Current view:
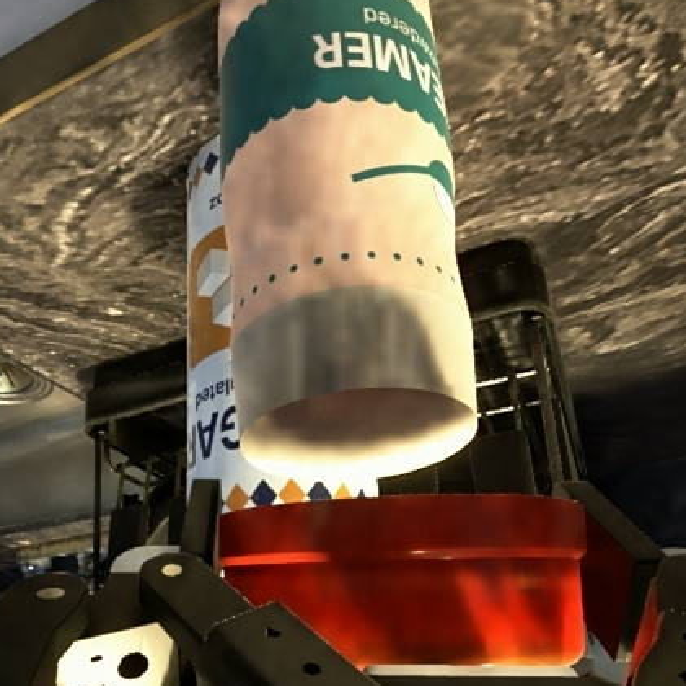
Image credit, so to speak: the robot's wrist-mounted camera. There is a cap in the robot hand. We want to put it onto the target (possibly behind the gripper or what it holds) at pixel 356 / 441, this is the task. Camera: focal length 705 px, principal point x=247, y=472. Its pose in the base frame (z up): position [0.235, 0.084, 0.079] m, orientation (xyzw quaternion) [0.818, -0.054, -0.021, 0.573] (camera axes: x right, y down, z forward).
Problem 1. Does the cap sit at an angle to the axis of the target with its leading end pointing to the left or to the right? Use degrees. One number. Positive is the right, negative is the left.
3

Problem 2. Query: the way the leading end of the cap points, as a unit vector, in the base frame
[0.03, 0.18, -0.98]

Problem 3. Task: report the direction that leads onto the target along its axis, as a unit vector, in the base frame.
[0.00, 0.00, -1.00]

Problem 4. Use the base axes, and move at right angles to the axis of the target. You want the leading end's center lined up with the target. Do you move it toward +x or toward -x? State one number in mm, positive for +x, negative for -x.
-4.4

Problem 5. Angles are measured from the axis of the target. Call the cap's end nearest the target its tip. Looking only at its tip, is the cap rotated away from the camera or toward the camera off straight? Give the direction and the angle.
Toward the camera, 10°

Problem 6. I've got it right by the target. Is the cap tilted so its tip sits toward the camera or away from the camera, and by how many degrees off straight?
Tip toward the camera, 10°

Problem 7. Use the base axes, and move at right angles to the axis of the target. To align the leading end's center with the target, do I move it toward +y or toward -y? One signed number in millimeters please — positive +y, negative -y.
-26.5

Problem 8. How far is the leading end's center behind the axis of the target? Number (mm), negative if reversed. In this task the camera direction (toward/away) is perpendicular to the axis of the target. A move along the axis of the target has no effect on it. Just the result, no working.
-26.0

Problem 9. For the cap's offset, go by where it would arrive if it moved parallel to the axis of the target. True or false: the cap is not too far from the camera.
True

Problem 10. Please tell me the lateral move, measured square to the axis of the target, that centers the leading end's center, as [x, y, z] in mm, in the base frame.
[-4.4, -26.5, 0.0]
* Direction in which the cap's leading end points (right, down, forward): [-0.02, -0.99, 0.16]
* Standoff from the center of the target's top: 28.3 mm
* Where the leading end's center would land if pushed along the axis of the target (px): x=378, y=397
